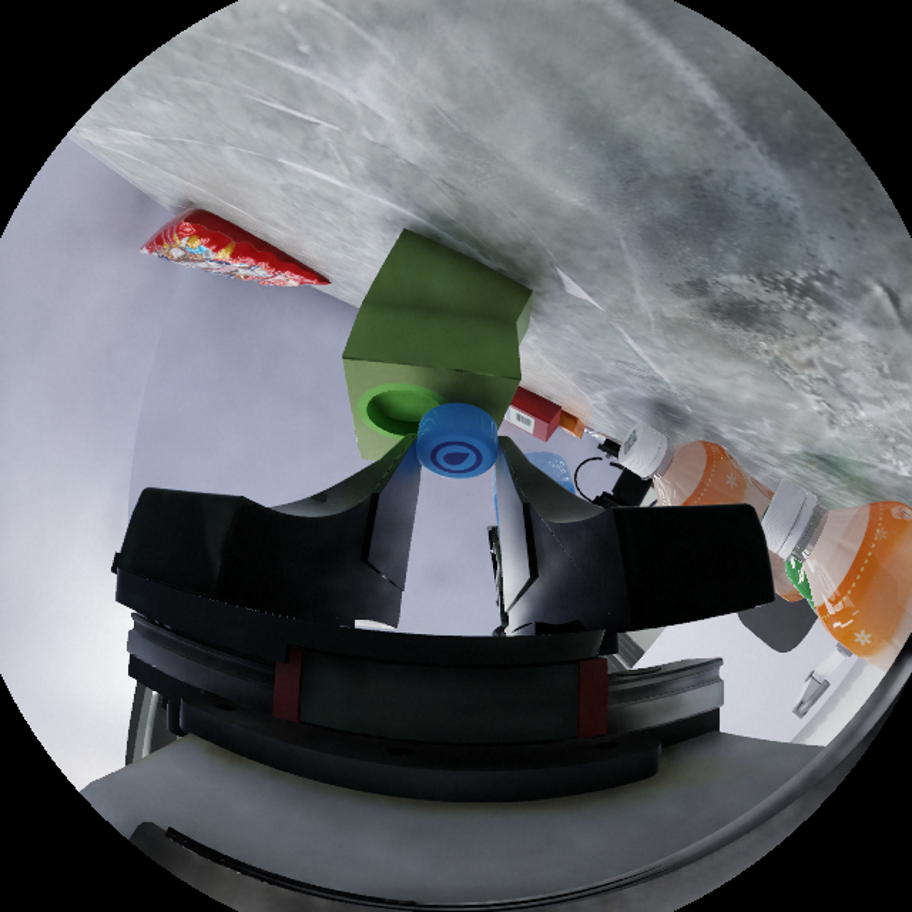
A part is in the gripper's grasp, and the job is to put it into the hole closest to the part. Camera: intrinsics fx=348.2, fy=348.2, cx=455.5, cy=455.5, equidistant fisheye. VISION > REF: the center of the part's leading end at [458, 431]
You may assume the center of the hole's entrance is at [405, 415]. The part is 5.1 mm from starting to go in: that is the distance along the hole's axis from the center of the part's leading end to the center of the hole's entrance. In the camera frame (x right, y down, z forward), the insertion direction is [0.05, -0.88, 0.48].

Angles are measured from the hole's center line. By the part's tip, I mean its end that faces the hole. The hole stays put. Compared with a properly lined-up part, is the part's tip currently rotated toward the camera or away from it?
The tip is rotated 9.9° away from the camera.
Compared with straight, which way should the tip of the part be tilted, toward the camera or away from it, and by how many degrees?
Toward the camera, 9.9°
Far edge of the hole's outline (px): [406, 436]
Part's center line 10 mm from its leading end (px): [456, 450]
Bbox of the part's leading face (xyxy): [419, 403, 497, 456]
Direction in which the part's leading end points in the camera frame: [0.05, -0.78, 0.62]
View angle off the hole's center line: 55.7 deg
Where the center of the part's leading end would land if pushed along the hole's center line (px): [458, 421]
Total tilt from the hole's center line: 10.0 deg
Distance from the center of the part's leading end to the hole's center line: 23 mm
